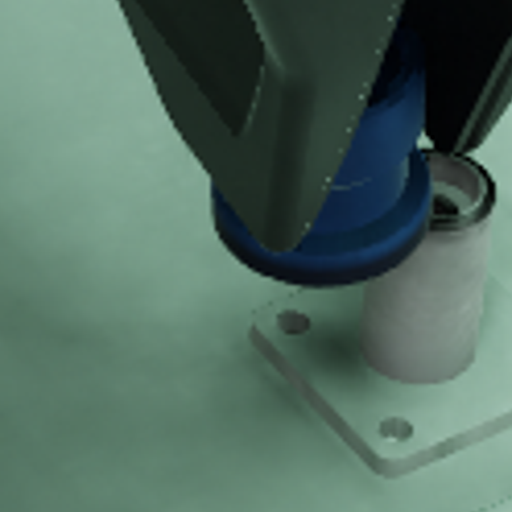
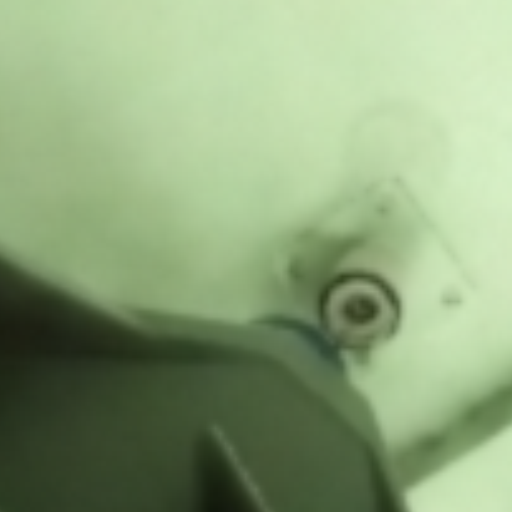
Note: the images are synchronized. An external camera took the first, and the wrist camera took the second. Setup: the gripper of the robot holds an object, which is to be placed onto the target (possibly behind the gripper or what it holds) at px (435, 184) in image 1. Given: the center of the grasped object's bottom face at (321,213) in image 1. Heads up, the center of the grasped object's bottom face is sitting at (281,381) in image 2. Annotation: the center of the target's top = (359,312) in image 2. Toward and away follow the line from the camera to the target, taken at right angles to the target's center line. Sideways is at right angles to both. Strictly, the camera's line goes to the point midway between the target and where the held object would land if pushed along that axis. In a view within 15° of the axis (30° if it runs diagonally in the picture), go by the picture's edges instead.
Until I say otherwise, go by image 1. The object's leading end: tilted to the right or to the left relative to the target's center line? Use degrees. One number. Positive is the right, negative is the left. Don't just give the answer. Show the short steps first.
Leading end at (321,213)
10 mm back along its center line: (321,104)
If it were straight, that would be at (332,96)
The difference has a component of 10.2 px to the left
At about 15.72 px/mm, that's 10.2 / 15.72 = 0.6 mm
Its tail end leans asin(0.6 / 10) = 3° that way, so its leading end points to the right
Answer: 3
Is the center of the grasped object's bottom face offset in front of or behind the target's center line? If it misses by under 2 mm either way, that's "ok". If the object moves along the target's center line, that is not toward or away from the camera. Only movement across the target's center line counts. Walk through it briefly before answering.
Image 1: leading end at (321,213), target at (435,184)
Image 2: leading end at (281,381), target at (359,312)
Let g be the gap along the axis, d the offset away from image 1's camera, and s the offset to the right in image 1
s ≈ -7.3 mm
In image 1 it looks -2.7 mm out along the axis: 0.76 g + 0.65 d + 0.01 s = -2.7
In image 2 it looks 9.6 mm out along the axis: 0.26 g - 0.9 d - 0.34 s = 9.6
Solving: g = 2.7 mm, d = -7.1 mm
Answer: In front
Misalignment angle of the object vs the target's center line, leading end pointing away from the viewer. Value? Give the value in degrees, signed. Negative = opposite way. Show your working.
If it were straight, the object would be seen about 49° from end-on
It's seen about 44° from end-on
Its tail end leans 49 - 44 = 5° toward the viewer, so its leading end points away from the viewer
Answer: 5
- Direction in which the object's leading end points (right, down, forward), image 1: [-0.08, 0.68, 0.73]
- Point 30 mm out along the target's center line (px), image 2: (318,402)
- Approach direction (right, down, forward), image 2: [0.18, -0.20, 0.96]
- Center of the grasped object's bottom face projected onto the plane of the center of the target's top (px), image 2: (285,374)
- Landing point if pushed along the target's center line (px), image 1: (319,243)
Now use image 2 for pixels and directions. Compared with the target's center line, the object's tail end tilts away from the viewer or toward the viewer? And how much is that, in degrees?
6 degrees away
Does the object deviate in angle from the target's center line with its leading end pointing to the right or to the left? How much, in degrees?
2 degrees right
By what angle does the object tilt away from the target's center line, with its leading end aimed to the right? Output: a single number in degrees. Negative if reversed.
2
